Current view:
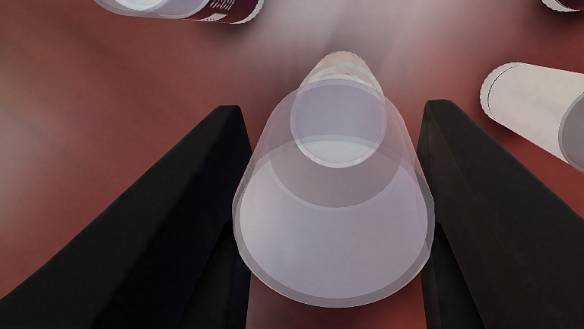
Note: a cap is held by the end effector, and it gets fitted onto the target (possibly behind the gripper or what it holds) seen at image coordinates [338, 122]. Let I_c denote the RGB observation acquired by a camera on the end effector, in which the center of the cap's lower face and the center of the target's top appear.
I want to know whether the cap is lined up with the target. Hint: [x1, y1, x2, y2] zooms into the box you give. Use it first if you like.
[190, 10, 470, 290]
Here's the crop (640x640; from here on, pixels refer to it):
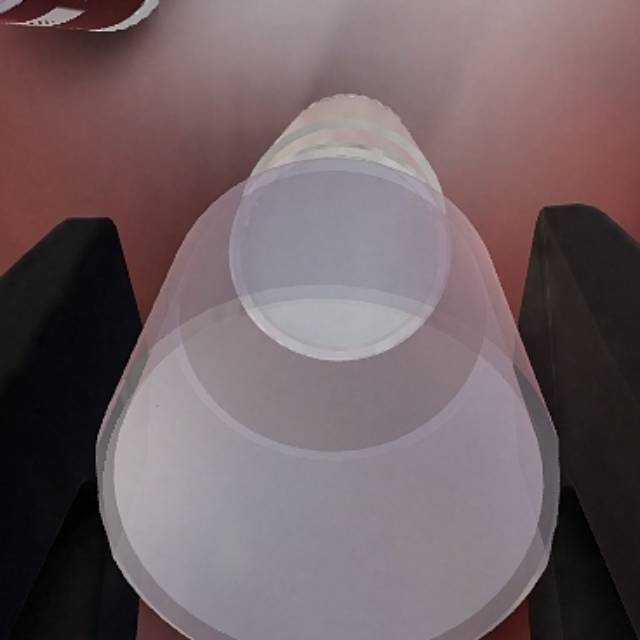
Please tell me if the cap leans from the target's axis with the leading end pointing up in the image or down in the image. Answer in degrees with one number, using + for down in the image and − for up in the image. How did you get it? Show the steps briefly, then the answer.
Leading end at (329, 320)
20 mm back along its center line: (324, 461)
If it were straight, that would be at (321, 412)
The difference has a component of 50.3 px down in the image
At about 16.42 px/mm, that's 50.3 / 16.42 = 3.1 mm
Its rear end leans asin(3.1 / 20) = 9° that way, so its leading end points up in the image
Answer: -9
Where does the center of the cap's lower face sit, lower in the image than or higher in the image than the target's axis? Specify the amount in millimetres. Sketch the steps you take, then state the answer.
Leading end at (329, 320), target at (338, 256)
Gap along the axis ≈ 26.3 mm
Pushed straight on, it lands at (336, 252)
Its miss has a component of 3.2 px up in the image
Scale that way ≈ 9.78 px/mm
Offset = 3.2 / 9.78 = 0.3 mm
Answer: 0.3 mm higher
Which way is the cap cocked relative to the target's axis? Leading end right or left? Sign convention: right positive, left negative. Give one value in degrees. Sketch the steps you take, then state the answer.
Leading end at (329, 320)
20 mm back along its center line: (324, 461)
If it were straight, that would be at (321, 412)
The difference has a component of 4.6 px right
At about 17.7 px/mm, that's 4.6 / 17.7 = 0.3 mm
Its rear end leans asin(0.3 / 20) = 1° that way, so its leading end points left
Answer: -1
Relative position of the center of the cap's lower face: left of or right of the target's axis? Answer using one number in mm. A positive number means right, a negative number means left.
-0.3
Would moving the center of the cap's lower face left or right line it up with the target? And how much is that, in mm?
0.3 mm right
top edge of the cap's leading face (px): (334, 156)
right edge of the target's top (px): (452, 258)
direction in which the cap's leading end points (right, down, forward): [0.10, -0.43, 0.89]
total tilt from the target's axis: 9 degrees
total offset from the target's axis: 0.4 mm
